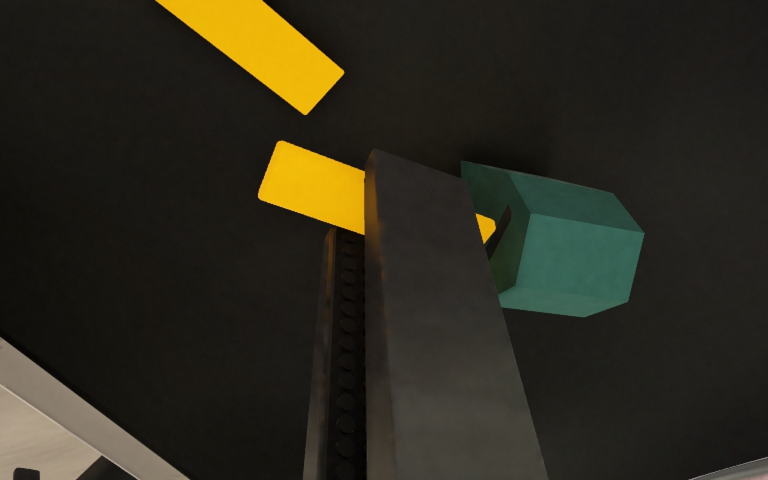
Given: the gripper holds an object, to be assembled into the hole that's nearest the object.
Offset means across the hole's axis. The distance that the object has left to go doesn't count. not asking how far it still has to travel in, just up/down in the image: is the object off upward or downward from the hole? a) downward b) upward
a

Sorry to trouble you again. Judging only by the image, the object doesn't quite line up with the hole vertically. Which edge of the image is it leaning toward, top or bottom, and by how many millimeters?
Bottom, 2.3 mm

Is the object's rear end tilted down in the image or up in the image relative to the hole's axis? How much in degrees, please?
10° up

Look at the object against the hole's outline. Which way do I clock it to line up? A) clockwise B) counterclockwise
B

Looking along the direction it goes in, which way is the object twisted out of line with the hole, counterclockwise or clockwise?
It's twisted 7° clockwise out of line.

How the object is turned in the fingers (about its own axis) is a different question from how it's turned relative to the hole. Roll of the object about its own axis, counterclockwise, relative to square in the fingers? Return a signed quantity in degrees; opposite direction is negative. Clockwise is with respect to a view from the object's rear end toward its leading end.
2

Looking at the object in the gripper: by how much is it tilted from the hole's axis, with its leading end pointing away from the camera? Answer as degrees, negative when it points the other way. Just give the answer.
1

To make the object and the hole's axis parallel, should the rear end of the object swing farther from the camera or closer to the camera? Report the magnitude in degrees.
1° farther
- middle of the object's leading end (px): (479, 247)
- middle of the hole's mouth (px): (495, 239)
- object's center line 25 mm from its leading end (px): (381, 212)
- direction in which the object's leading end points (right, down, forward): [0.91, 0.31, 0.28]
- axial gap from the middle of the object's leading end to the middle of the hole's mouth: 3.5 mm
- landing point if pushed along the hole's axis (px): (493, 249)
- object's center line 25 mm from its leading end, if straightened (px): (376, 231)
